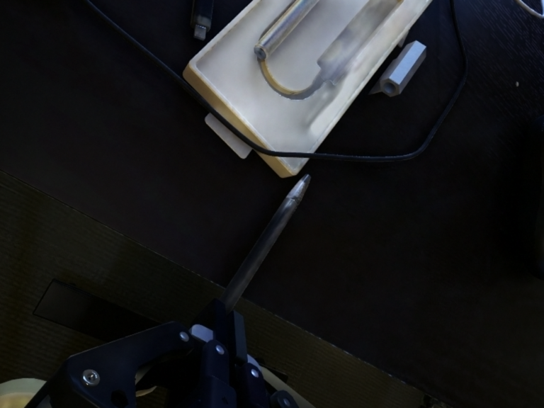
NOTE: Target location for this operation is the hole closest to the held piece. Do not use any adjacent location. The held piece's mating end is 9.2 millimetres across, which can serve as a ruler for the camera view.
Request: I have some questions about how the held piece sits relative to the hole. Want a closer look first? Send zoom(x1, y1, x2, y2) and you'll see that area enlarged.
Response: zoom(240, 20, 430, 210)
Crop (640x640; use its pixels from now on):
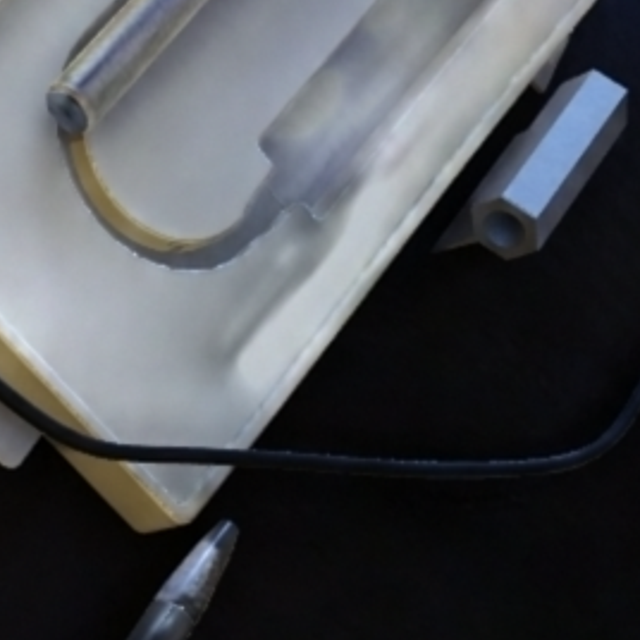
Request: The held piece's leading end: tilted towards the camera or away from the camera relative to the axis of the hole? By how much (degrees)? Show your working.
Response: Leading end at (229, 527)
20 mm back along its center line: (177, 607)
If it were straight, that would be at (172, 605)
The difference has a component of 1.0 px towards the camera
At about 1.96 px/mm, that's 1.0 / 1.96 = 0.5 mm
Its back end leans asin(0.5 / 20) = 1° that way, so its leading end points away from the camera
Answer: away, 1 degree
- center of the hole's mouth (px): (504, 229)
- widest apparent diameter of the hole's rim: 46 px
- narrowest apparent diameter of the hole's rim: 33 px
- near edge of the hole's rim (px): (514, 215)
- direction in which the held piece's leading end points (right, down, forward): [0.52, -0.78, 0.35]
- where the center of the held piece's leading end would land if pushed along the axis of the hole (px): (466, 206)
